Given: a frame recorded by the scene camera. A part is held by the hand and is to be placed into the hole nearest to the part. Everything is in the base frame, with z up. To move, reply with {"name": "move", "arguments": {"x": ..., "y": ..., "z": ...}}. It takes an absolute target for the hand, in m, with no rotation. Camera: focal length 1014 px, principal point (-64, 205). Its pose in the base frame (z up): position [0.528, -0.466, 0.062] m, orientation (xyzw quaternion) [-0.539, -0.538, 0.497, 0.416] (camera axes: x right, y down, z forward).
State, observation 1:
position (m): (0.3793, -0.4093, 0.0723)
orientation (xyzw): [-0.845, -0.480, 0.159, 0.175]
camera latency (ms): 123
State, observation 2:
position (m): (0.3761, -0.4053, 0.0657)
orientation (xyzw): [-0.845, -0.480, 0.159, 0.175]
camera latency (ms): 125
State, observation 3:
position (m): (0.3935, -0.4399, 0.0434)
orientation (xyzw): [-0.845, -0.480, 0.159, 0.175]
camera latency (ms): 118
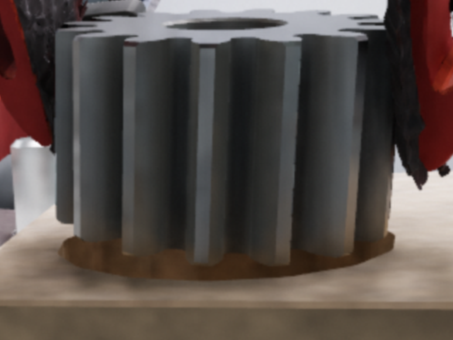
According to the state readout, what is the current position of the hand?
(0.3935, -0.4399, 0.0434)
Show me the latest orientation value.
[-0.845, -0.480, 0.159, 0.175]
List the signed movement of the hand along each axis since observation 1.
(0.0142, -0.0306, -0.0289)
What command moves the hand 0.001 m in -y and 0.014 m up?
{"name": "move", "arguments": {"x": 0.3935, "y": -0.4409, "z": 0.0574}}
